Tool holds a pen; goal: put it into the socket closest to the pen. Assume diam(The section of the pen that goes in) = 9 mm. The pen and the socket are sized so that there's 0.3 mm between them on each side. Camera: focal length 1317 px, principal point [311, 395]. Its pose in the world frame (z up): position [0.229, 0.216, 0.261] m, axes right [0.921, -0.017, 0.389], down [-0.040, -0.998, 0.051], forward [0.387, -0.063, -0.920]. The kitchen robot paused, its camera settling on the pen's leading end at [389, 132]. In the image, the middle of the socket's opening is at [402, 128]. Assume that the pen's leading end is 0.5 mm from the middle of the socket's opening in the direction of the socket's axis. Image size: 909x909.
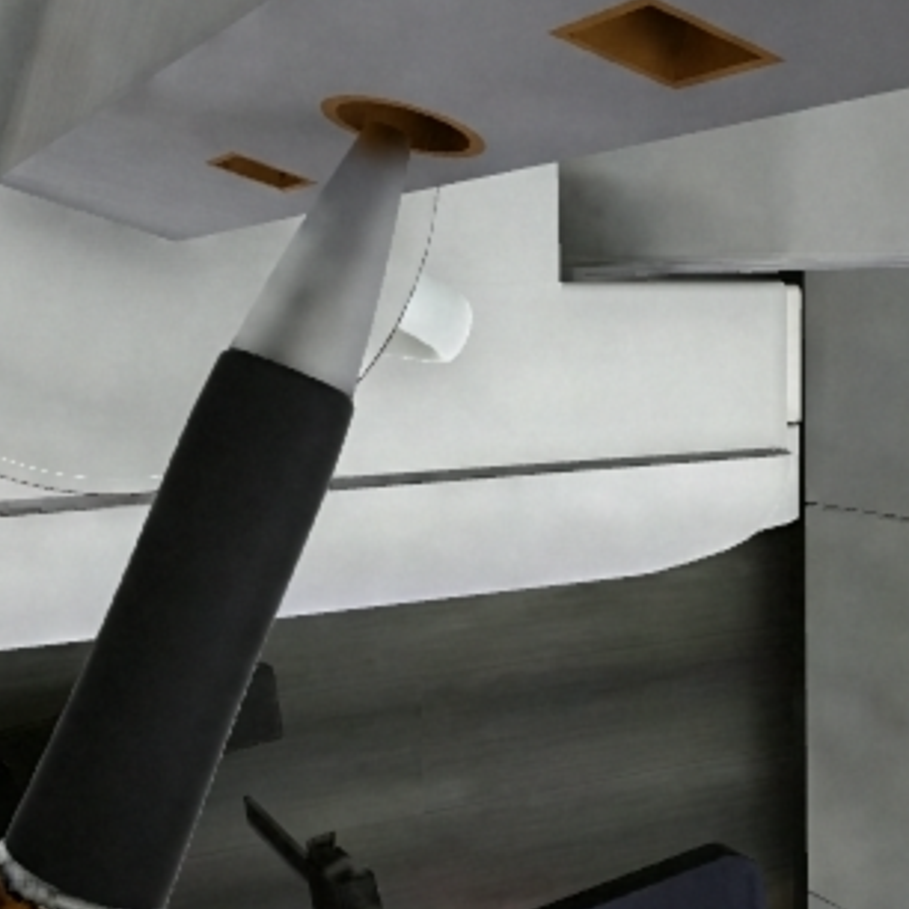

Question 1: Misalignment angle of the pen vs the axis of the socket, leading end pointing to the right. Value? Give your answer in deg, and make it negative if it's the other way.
7

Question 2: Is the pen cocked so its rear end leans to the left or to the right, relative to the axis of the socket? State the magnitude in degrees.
7° left

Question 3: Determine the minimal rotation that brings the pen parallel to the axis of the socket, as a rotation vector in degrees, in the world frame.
[-3, 1, 7]

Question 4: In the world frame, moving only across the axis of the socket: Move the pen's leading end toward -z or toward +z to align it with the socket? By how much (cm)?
0.06 cm +z

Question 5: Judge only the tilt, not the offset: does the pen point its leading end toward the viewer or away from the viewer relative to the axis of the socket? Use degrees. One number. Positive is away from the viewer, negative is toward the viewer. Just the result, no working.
0

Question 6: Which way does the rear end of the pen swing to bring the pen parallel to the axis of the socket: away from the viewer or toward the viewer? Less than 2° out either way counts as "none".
none

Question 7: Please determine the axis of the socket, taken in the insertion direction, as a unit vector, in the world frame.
[0.30, 0.95, 0.00]

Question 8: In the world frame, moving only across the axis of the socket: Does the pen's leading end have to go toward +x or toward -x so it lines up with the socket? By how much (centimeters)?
0.06 cm +x
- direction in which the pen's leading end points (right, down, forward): [0.38, -0.92, 0.06]
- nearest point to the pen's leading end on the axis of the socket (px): [400, 134]
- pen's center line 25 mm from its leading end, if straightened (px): [296, 479]
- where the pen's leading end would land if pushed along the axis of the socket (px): [391, 126]
